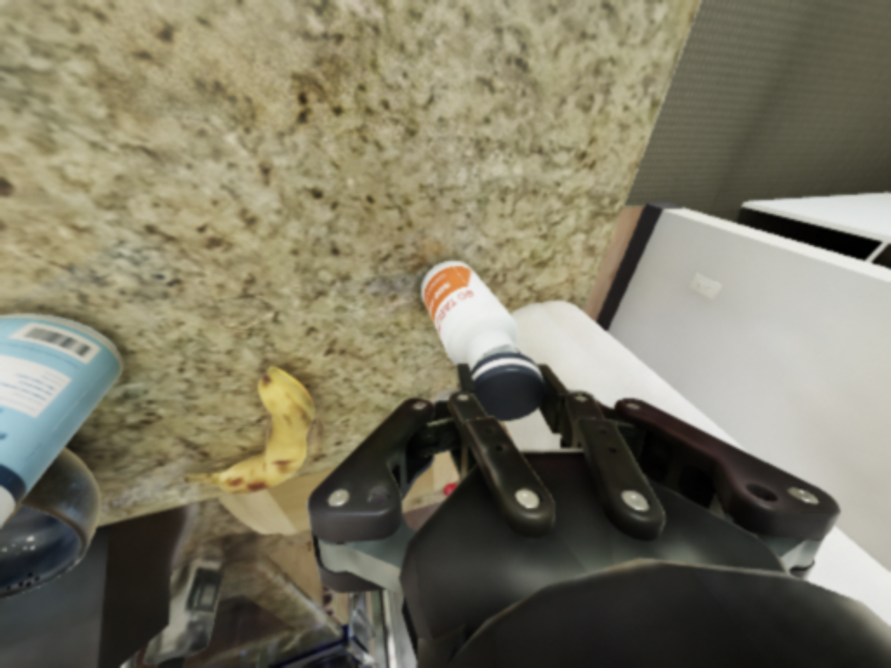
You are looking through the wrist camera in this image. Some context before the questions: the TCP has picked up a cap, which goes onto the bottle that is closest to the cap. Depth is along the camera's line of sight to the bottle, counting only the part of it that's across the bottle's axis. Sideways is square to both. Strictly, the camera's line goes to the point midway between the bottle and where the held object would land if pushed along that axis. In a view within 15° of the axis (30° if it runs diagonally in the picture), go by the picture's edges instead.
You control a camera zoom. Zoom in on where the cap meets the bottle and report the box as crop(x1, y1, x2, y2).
crop(420, 240, 600, 420)
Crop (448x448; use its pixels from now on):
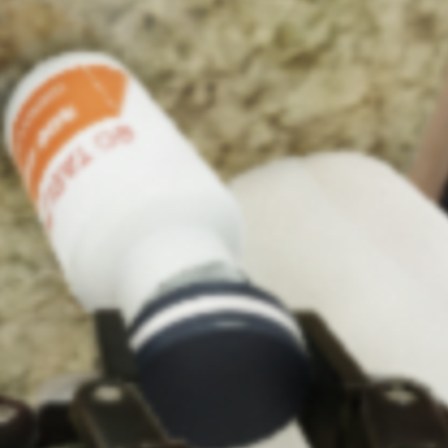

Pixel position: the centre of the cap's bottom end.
[208, 346]

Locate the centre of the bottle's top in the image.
[194, 312]

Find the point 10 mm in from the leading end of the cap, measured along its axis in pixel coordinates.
[216, 380]

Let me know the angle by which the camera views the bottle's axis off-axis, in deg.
51 degrees

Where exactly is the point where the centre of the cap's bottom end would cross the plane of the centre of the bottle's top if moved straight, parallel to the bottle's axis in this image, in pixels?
[180, 301]

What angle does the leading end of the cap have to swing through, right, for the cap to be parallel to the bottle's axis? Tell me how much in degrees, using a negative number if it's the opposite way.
-14

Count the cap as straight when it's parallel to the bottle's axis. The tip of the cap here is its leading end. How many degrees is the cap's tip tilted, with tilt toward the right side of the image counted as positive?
14°

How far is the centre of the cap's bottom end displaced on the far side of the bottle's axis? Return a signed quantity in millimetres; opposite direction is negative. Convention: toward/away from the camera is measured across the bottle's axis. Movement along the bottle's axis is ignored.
-6.4

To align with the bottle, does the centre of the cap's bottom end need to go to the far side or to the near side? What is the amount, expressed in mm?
far side, 6.4 mm

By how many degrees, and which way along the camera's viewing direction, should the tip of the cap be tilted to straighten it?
10° toward the camera
